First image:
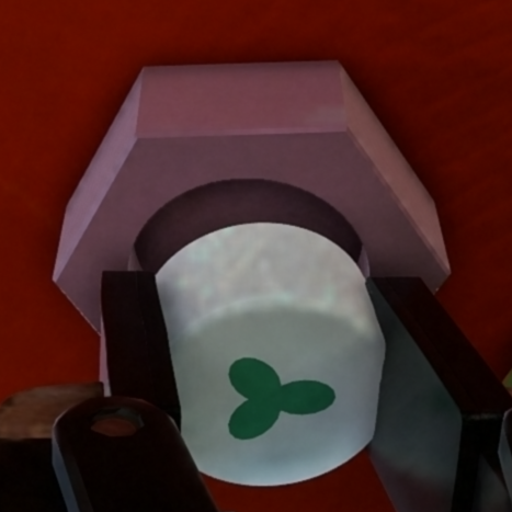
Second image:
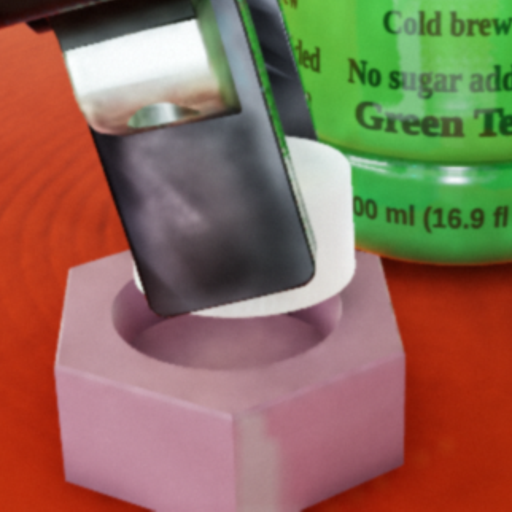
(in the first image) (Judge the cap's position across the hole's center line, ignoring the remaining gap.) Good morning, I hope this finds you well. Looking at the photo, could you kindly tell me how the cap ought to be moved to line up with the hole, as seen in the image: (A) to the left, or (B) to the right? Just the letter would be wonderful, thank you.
A
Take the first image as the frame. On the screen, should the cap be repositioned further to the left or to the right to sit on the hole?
It should be repositioned further to the left.
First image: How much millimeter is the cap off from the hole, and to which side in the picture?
0.8 mm to the right
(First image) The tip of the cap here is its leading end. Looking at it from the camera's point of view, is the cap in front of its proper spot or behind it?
behind
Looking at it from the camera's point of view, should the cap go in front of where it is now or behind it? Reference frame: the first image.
front
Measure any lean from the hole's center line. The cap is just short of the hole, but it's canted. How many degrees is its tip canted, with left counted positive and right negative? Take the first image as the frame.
+7.3°
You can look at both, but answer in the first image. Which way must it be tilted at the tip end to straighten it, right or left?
right
